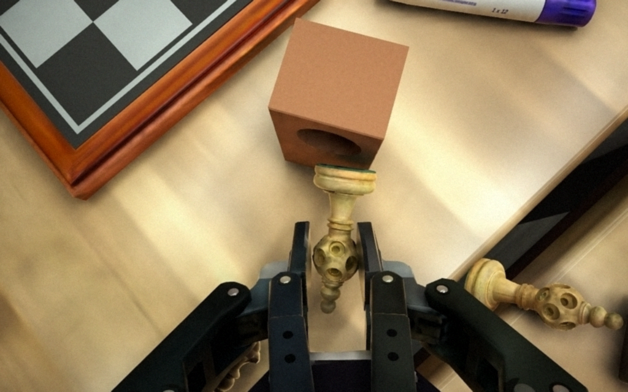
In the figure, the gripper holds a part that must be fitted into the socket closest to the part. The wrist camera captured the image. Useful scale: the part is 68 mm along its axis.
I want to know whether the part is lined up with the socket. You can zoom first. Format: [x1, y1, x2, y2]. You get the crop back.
[240, 90, 490, 340]
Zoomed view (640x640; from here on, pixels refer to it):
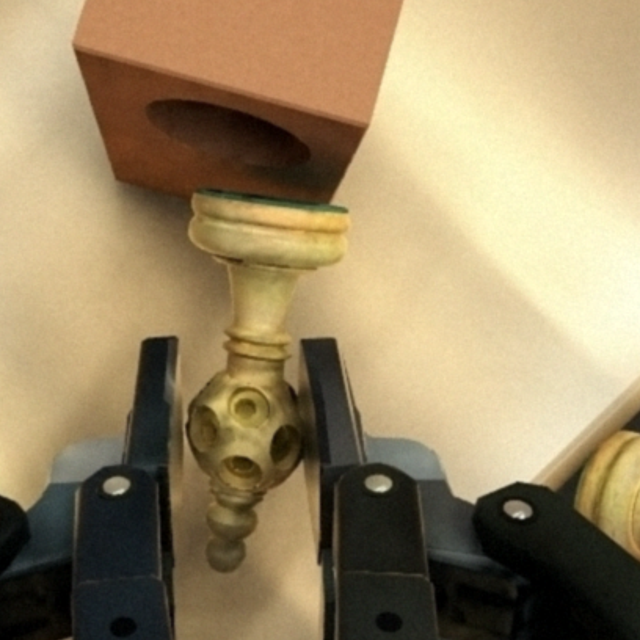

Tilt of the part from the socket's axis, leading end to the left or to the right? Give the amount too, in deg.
Left, 9°

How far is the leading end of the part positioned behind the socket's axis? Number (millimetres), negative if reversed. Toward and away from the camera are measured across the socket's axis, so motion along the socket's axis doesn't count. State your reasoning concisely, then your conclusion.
Leading end at (272, 197), socket at (226, 134)
Gap along the axis ≈ 5.2 mm
Pushed straight in, it lands at (280, 169)
Its miss has a component of 18.3 px away from the viewer
Scale that way ≈ 1.55 px/mm
Offset = 18.3 / 1.55 = 11.8 mm
So: 11.8

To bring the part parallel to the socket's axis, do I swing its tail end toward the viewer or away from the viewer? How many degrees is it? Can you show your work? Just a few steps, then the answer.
If it were straight, the part would be seen about 77° from end-on
It's seen about 91° from end-on
Its tail end leans 91 - 77 = 14° away from the viewer, so its leading end points toward the viewer
So: Toward, 14°

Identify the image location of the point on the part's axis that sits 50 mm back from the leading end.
(237, 476)

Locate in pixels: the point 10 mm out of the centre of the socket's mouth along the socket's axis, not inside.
(209, 191)

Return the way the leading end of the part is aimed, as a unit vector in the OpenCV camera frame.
[0.12, -0.99, -0.09]

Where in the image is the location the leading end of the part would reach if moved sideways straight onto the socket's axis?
(217, 164)

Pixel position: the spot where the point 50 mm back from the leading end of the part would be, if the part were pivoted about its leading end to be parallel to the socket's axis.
(193, 476)
